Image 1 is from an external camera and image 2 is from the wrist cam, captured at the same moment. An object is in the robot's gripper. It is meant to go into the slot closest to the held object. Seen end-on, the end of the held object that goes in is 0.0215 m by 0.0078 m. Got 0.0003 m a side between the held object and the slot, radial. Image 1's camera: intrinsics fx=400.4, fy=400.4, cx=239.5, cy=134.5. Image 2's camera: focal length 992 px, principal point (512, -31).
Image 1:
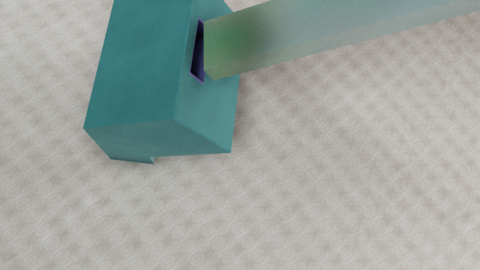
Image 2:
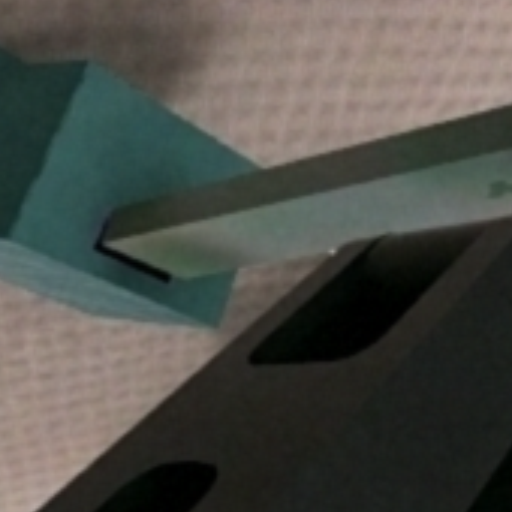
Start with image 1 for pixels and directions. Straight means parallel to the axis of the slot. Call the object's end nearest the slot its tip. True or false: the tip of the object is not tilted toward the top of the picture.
True
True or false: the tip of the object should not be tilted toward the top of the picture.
False
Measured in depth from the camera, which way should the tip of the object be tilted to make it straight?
Away from the camera
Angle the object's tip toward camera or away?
away
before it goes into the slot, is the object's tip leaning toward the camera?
yes
